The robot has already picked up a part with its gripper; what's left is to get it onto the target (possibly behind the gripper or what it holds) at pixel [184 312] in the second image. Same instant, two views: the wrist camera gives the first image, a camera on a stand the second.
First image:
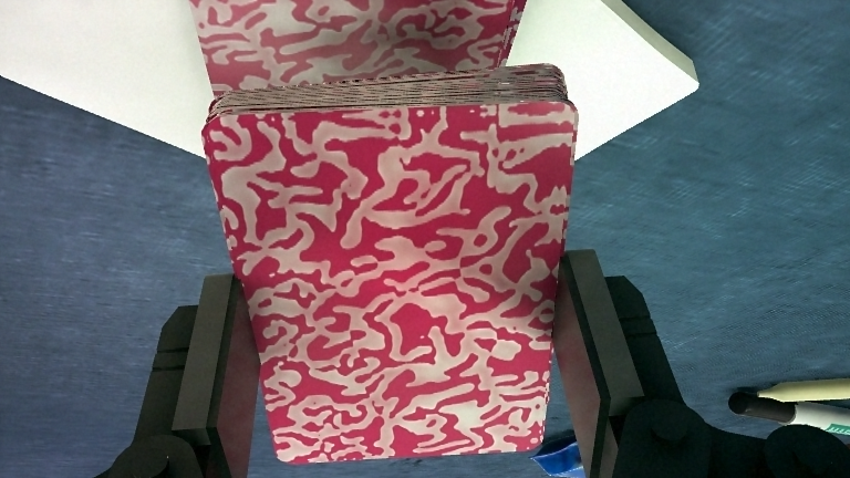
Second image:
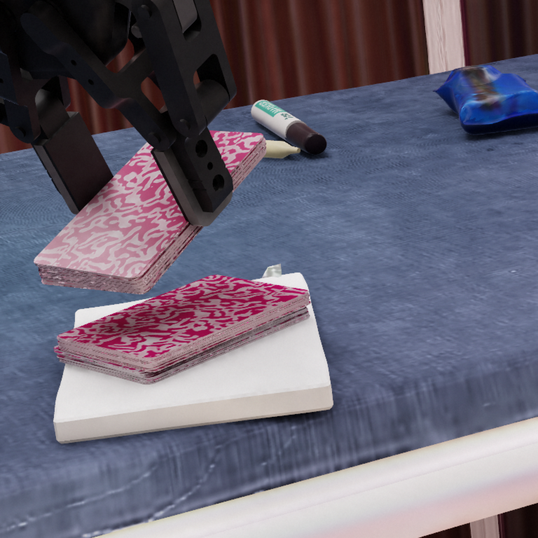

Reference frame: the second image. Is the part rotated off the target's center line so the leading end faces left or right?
right
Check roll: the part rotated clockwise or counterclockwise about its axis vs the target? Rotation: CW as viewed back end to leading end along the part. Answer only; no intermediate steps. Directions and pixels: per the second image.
counterclockwise
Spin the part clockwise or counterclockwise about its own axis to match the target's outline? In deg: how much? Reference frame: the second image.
6° clockwise
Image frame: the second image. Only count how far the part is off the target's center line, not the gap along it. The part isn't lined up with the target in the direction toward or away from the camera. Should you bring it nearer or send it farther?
Nearer
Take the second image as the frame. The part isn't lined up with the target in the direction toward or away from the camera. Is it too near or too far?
Too far
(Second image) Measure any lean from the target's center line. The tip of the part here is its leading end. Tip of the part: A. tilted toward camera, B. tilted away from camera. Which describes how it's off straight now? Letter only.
B
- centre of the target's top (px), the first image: (355, 116)
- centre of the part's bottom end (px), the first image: (406, 276)
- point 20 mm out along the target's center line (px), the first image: (358, 198)
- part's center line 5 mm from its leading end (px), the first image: (407, 294)
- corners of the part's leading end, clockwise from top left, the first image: (206, 88), (566, 60), (548, 409), (293, 430)
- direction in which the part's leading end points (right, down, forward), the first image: [-0.05, -0.63, 0.77]
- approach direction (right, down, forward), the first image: [-0.07, -0.89, 0.44]
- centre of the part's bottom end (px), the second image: (155, 217)
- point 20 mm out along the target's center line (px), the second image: (178, 263)
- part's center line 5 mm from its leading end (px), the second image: (150, 207)
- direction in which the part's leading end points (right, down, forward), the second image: [0.36, 0.76, 0.54]
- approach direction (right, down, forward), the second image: [0.11, 0.96, 0.27]
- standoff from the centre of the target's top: 0.0381 m
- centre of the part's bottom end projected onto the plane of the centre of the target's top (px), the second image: (168, 310)
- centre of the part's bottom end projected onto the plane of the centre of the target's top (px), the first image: (396, 113)
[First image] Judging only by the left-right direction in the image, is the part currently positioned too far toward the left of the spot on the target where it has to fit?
No
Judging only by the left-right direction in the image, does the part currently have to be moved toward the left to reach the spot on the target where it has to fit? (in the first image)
Yes
